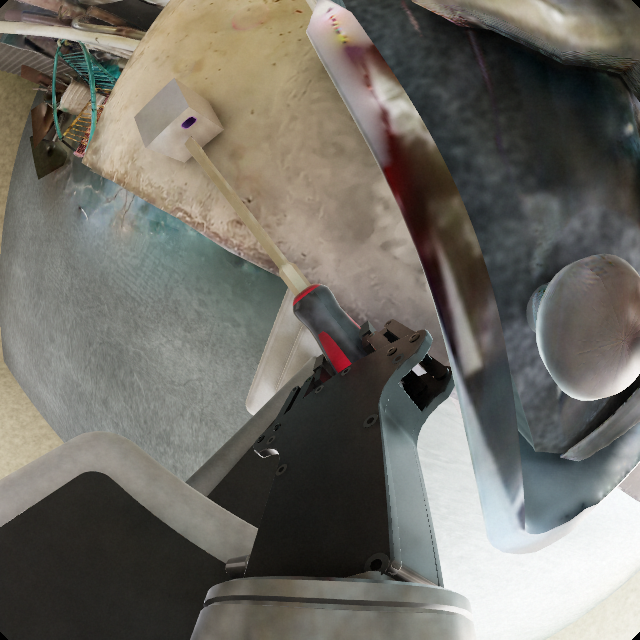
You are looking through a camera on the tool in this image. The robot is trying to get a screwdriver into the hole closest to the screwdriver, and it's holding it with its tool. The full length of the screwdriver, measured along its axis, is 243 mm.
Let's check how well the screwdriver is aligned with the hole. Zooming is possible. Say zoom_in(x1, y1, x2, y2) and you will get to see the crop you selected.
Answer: zoom_in(130, 90, 230, 190)
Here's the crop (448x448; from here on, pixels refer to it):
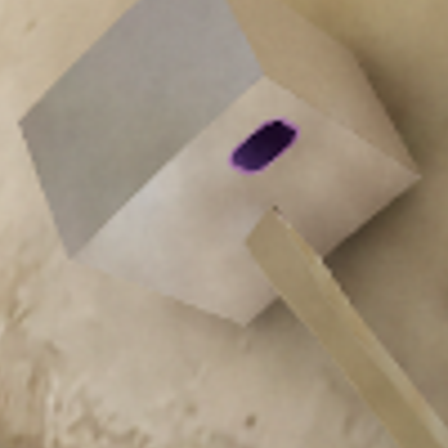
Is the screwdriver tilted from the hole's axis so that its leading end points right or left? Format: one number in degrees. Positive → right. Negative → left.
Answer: -8
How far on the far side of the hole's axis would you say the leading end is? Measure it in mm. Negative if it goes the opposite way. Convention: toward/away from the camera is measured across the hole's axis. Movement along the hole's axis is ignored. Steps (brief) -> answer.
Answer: Leading end at [258, 224], hole at [263, 146]
Gap along the axis ≈ 14.4 mm
Pushed straight in, it lands at [231, 168]
Its miss has a component of 4.2 px to the far side
Scale that way ≈ 3.73 px/mm
Offset = 4.2 / 3.73 = 1.1 mm
Answer: 1.1
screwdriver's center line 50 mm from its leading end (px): [412, 423]
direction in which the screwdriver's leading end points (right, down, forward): [-0.61, -0.80, -0.01]
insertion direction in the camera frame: [-0.48, -0.88, -0.03]
